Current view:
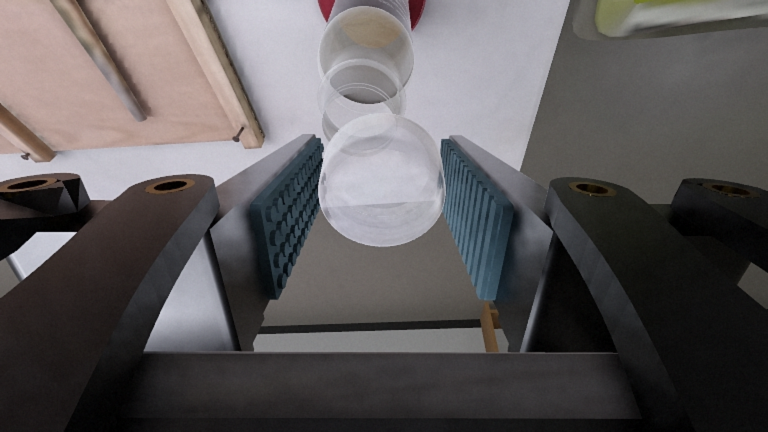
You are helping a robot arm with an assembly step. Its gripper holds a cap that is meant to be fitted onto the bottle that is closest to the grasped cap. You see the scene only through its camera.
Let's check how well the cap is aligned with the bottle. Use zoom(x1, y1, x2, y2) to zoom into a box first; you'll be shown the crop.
zoom(260, 30, 480, 250)
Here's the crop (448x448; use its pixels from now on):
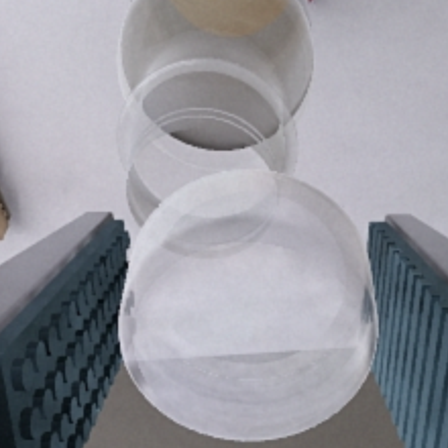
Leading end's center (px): (249, 285)
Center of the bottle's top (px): (203, 191)
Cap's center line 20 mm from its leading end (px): (247, 348)
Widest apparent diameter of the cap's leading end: 239 px
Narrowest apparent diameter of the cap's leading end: 213 px
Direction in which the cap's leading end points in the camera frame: [0.01, -0.59, 0.80]
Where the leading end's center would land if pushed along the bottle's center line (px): (252, 180)
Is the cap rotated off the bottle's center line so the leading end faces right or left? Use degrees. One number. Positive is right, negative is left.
1
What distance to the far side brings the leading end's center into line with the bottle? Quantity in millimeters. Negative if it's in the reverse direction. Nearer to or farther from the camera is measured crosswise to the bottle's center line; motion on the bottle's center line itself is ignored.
3.9
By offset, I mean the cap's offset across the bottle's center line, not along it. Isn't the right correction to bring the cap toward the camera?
No
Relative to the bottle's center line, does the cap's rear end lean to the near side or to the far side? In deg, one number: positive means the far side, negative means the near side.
-14
